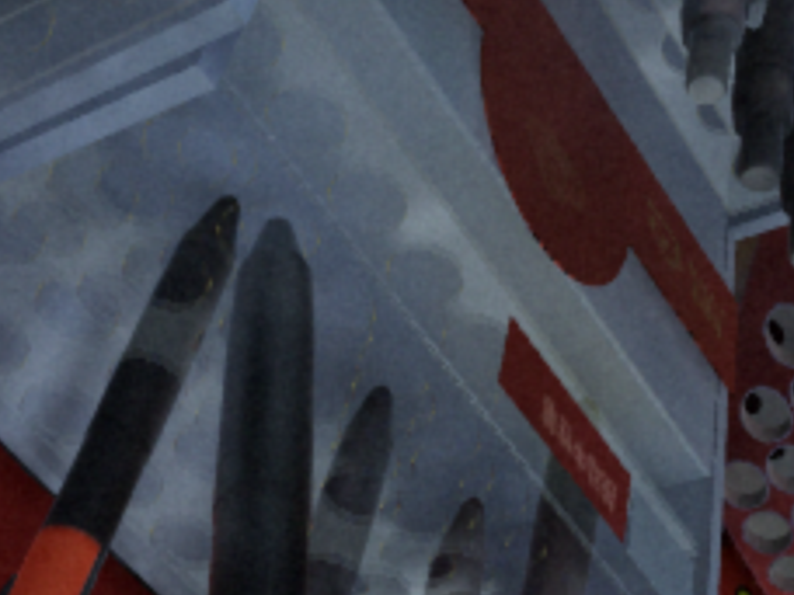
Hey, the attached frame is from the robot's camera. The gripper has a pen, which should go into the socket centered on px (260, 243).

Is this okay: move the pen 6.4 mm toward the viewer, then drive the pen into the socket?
Not yet. That move goes the wrong way. Tilt the pen's back end 9 degrees to the left and 11 degrees away from the viewer, pivoting on its leading end. Shift the pen 6.4 mm away from the viewer. Then slide it straight in.
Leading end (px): (277, 224)
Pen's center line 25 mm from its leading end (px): (271, 334)
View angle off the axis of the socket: 44 degrees
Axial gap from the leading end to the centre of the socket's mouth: 2.1 mm
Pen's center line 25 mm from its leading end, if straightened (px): (232, 353)
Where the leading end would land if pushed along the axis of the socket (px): (281, 214)
